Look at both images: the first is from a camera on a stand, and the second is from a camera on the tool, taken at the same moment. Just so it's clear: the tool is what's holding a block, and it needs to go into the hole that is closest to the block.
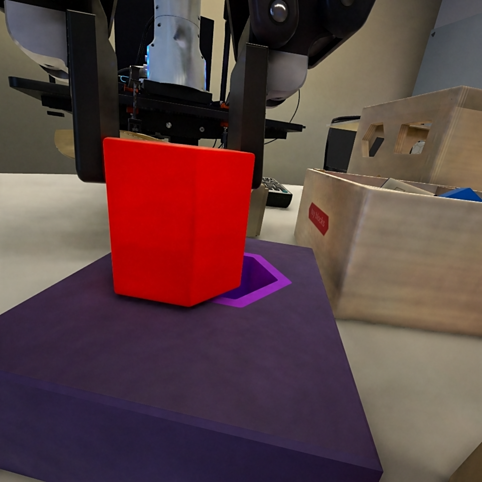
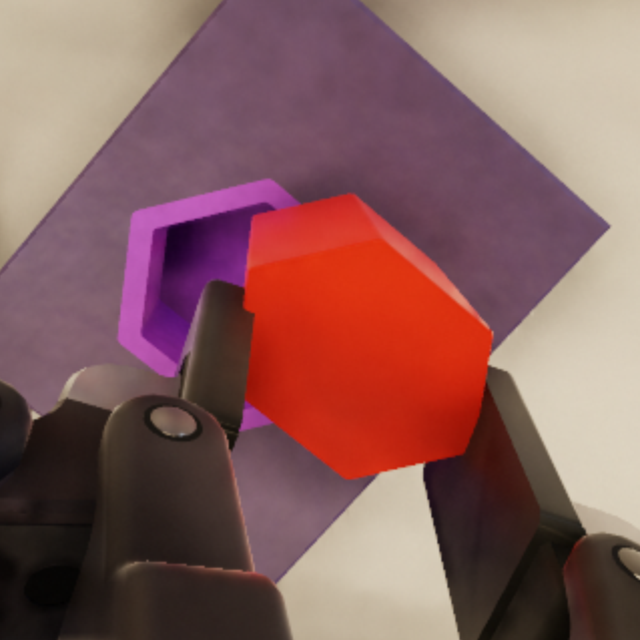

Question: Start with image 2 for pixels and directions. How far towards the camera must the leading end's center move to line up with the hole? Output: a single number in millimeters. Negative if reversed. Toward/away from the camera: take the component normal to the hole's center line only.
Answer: -4

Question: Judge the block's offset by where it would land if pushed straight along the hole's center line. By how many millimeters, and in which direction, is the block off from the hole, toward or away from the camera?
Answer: 4 mm toward the camera

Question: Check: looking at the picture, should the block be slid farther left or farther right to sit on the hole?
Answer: Farther left

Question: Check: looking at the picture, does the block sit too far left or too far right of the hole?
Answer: Too far right

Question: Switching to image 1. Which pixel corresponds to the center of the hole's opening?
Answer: (214, 269)

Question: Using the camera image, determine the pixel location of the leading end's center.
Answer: (175, 276)

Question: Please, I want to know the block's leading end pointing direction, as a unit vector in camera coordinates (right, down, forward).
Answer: [-0.10, 0.93, 0.34]

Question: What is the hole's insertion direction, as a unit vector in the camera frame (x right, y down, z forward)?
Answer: [-0.12, 0.94, 0.33]

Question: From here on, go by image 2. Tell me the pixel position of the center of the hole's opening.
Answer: (251, 308)

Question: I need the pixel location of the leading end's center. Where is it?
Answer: (339, 286)

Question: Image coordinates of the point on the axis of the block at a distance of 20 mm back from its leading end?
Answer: (349, 319)

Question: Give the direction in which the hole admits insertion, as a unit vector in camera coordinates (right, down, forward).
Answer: [-0.02, -0.17, 0.98]

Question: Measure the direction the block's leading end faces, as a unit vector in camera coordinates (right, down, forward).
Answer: [-0.04, -0.17, 0.98]

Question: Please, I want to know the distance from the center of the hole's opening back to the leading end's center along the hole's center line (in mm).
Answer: 2

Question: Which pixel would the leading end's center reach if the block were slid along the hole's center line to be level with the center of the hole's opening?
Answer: (338, 282)

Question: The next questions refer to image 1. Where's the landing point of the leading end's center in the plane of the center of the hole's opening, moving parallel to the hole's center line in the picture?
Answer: (175, 282)

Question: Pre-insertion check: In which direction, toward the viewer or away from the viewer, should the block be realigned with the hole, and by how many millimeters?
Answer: Away from the viewer, 11 mm

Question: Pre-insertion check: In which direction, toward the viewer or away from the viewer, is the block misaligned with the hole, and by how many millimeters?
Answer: Toward the viewer, 11 mm

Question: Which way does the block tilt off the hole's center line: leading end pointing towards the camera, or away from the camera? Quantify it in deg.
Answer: 1° away
